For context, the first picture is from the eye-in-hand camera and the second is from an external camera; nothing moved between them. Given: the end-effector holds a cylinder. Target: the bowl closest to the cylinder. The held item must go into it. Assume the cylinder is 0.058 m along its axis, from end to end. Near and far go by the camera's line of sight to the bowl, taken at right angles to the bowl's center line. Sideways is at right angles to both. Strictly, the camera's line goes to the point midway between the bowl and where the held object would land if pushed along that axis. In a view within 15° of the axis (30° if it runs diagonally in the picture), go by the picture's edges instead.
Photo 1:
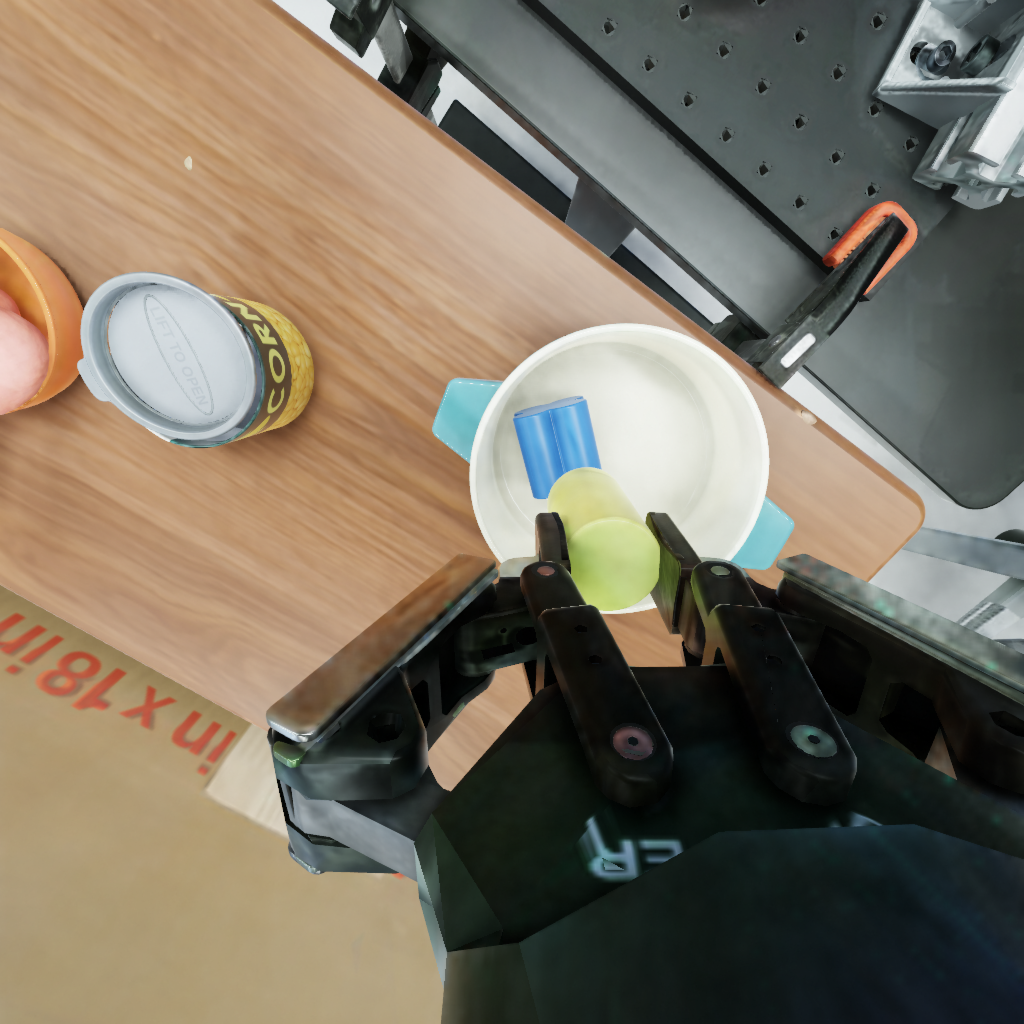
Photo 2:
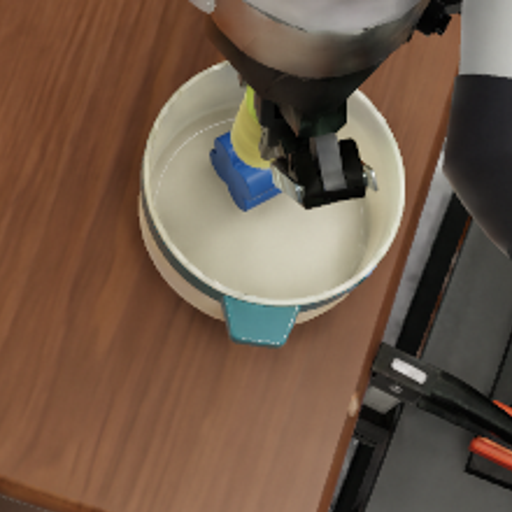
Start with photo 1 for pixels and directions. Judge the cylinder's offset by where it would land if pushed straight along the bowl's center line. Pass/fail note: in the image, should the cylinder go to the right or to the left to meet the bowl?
To the right

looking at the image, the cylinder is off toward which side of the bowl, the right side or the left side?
the left side

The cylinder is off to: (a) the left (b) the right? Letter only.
a

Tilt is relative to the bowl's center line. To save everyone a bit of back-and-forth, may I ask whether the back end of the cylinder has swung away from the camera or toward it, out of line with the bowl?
Away
